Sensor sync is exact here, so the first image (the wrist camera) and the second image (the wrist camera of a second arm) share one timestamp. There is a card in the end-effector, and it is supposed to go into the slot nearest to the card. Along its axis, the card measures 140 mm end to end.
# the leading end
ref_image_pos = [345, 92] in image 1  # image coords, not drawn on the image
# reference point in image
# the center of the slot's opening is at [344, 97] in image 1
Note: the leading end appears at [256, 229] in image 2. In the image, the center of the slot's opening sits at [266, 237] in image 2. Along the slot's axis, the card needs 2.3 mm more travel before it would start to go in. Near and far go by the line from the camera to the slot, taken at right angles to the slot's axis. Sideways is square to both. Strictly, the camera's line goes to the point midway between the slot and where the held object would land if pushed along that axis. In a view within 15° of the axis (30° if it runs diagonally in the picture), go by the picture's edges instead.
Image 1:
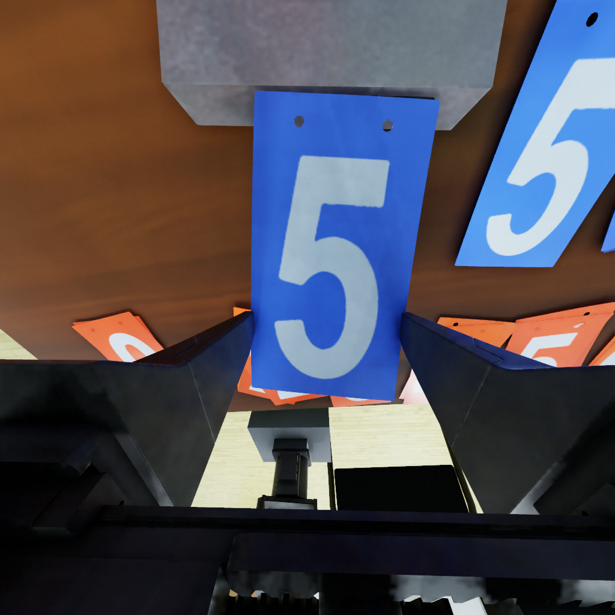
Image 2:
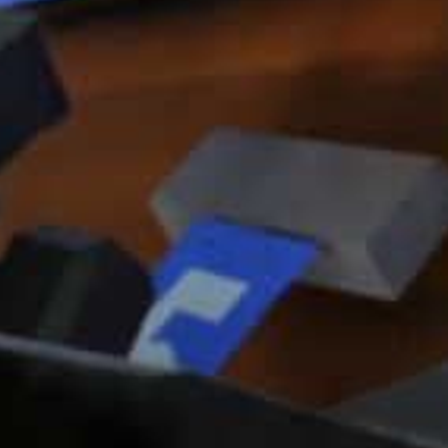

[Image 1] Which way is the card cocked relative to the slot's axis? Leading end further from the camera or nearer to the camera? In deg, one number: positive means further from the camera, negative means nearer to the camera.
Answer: 0
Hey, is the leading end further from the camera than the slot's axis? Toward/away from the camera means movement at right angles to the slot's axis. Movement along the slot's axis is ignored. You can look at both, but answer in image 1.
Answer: no
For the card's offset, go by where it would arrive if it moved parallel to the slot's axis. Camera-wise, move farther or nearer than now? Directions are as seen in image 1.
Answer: Farther
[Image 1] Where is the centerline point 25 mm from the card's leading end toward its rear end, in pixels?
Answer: [340, 158]
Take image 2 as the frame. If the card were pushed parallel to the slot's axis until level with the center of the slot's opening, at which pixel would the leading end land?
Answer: [260, 225]
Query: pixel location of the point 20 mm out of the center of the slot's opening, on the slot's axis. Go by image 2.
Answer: [236, 274]
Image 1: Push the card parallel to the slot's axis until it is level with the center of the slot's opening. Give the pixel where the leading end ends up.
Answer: [346, 86]
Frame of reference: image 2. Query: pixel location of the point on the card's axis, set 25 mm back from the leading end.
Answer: [217, 276]
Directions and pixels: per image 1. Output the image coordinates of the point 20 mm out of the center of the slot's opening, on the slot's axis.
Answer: [341, 147]
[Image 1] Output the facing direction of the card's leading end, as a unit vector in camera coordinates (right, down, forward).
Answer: [0.06, -0.98, -0.18]
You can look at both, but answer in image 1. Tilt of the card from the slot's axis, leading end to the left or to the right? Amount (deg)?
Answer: right, 1 deg
